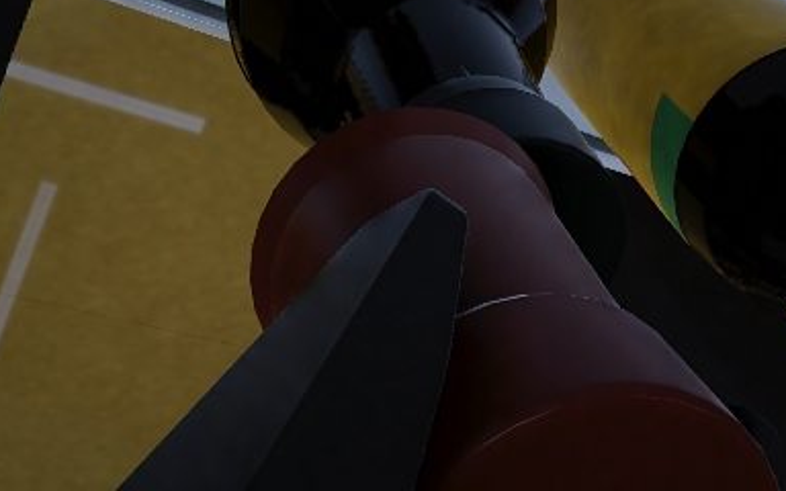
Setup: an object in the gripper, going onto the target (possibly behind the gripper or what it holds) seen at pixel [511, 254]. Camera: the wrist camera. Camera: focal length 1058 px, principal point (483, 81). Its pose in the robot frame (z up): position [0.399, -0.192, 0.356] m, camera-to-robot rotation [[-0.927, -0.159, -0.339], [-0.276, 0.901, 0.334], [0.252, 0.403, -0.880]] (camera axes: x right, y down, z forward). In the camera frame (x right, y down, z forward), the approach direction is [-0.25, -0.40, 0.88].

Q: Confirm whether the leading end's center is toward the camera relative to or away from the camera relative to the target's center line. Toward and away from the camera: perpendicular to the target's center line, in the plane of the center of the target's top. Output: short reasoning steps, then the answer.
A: Leading end at (410, 261), target at (511, 254)
Gap along the axis ≈ 7.1 mm
Pushed straight on, it lands at (400, 230)
Its miss has a component of 66.3 px toward the camera
Scale that way ≈ 6.33 px/mm
Offset = 66.3 / 6.33 = 10.5 mm
Answer: toward
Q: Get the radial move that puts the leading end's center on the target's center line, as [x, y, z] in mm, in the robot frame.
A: [-15.9, 1.6, 0.0]
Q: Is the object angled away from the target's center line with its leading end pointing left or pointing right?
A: left
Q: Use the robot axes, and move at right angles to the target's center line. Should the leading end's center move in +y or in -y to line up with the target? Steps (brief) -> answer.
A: Move right ≈ 12.1 mm, along [-0.81, -0.58, 0.00]
Move away from the camera ≈ 10.5 mm, along [-0.58, 0.81, 0.00]
y: 12.1 × -0.58 + 10.5 × 0.81 = 1.5 mm
Answer: +y
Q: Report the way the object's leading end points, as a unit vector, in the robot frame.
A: [0.00, 0.17, -0.99]
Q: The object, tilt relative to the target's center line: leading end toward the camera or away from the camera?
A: away
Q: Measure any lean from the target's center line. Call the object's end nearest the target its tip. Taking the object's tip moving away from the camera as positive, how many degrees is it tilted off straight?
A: 8°
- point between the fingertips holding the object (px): (555, 314)
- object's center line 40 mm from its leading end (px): (519, 448)
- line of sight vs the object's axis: 28°
